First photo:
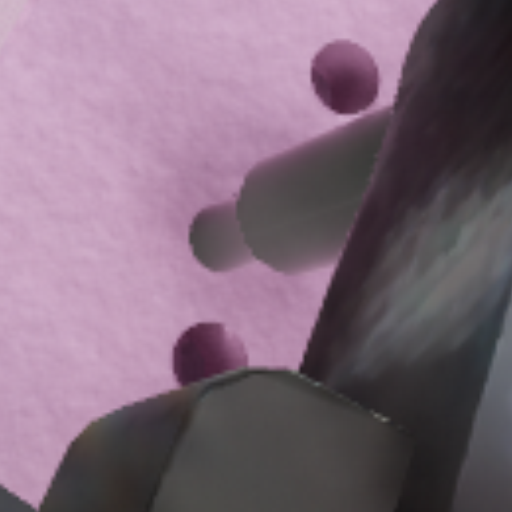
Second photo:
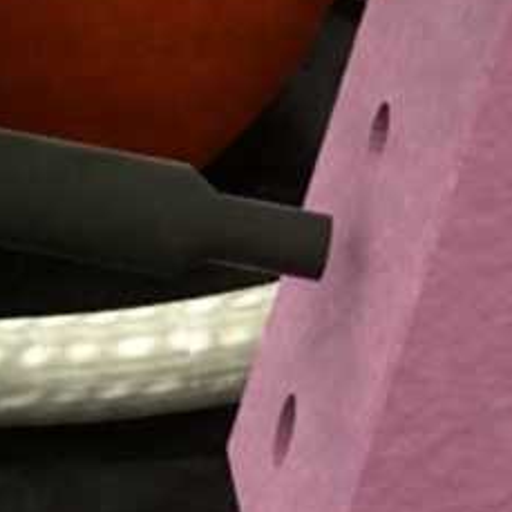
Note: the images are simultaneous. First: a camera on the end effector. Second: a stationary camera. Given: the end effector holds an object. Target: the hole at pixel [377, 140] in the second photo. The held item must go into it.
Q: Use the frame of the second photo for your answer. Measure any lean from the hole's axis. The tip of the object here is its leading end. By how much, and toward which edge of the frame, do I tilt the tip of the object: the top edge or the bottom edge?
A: 2.1° toward the bottom edge

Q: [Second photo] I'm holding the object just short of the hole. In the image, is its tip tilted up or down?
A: Up

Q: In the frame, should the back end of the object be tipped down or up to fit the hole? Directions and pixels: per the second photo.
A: up

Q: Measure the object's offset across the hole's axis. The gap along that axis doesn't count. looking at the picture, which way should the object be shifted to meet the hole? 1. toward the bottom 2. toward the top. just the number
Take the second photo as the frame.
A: 2

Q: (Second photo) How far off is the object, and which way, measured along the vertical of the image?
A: 10.3 mm toward the bottom

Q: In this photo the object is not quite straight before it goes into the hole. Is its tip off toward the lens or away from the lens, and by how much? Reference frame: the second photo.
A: Toward the lens, 3.6°

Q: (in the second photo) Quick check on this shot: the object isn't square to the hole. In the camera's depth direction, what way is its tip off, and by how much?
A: Toward the camera, 3.6°

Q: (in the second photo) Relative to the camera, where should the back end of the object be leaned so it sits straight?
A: Toward the camera

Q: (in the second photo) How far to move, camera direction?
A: 1.0 mm away from the camera.

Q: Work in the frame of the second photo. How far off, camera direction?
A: 1.0 mm too close to the camera.

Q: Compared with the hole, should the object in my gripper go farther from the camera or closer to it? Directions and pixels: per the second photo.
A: It should go farther from the camera.
